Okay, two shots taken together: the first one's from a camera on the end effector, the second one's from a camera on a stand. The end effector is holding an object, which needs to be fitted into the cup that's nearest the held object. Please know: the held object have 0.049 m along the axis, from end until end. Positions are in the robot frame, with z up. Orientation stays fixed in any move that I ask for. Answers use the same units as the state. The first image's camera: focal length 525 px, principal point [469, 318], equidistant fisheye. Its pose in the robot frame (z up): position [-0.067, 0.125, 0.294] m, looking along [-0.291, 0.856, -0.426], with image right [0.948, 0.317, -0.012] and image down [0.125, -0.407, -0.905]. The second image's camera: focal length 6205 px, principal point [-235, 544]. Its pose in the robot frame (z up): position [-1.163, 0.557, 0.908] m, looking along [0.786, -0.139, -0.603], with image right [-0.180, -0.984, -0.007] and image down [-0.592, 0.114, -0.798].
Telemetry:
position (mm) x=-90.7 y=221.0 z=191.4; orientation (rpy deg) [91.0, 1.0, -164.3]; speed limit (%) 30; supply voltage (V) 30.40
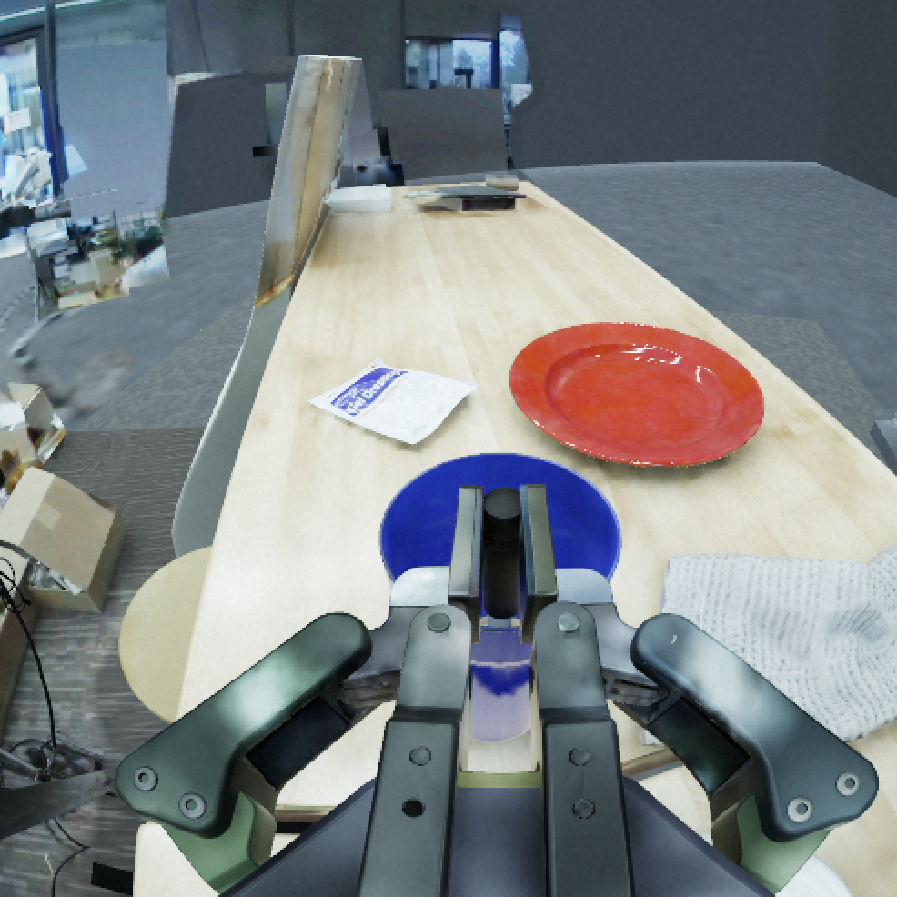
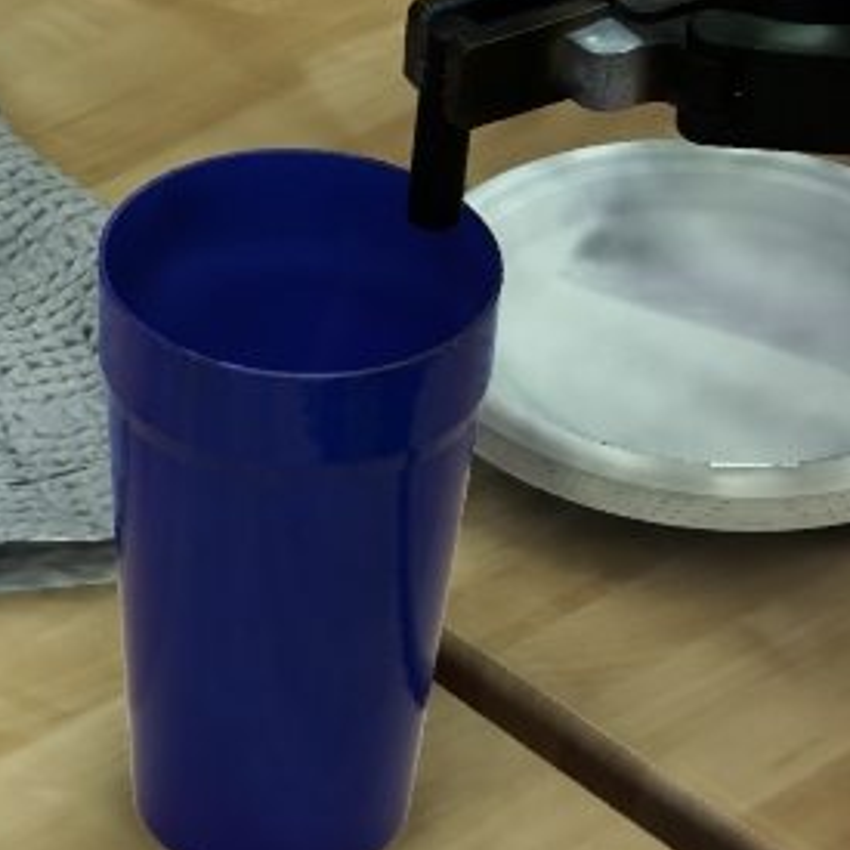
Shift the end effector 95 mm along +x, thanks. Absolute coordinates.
x=4.3 y=221.0 z=191.4

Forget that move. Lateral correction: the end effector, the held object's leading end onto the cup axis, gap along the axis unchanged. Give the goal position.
x=-100.4 y=253.2 z=191.4
